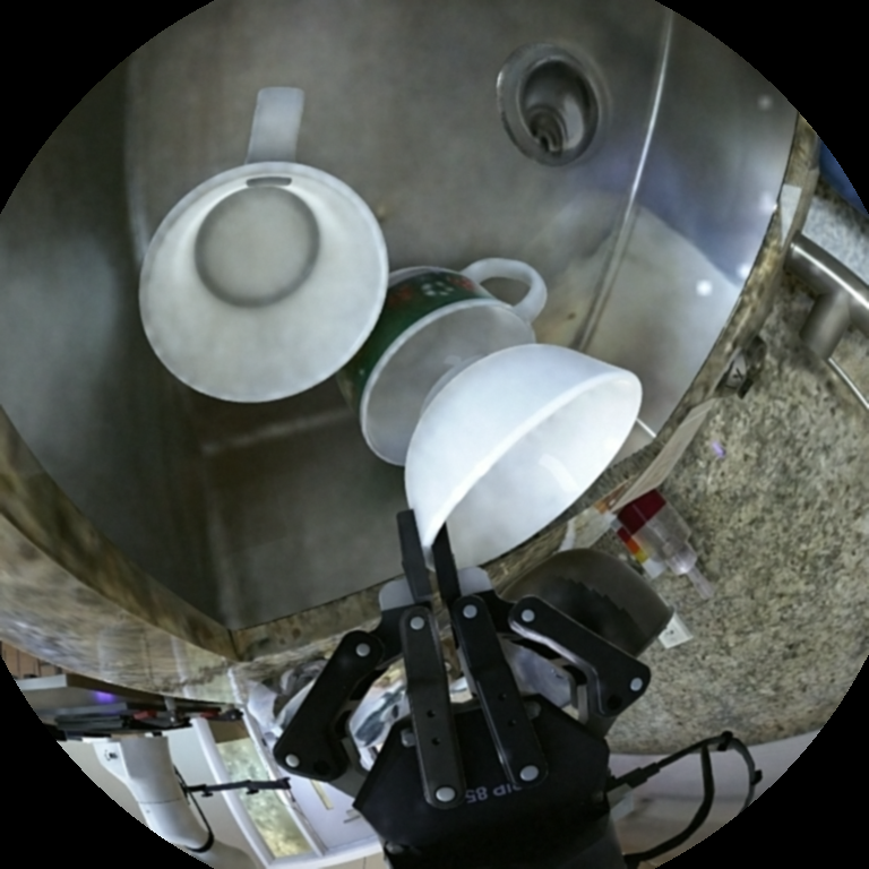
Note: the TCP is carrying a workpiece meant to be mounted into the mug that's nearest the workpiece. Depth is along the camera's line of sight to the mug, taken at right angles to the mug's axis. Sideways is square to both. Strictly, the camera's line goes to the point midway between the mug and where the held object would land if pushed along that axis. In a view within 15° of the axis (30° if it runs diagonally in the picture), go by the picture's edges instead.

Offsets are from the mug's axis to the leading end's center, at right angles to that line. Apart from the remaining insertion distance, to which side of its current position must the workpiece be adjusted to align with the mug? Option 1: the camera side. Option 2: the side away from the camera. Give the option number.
2

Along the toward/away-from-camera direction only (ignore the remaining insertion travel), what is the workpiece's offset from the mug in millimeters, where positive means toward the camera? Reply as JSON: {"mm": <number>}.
{"mm": 6.0}

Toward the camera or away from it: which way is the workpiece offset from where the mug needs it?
Toward
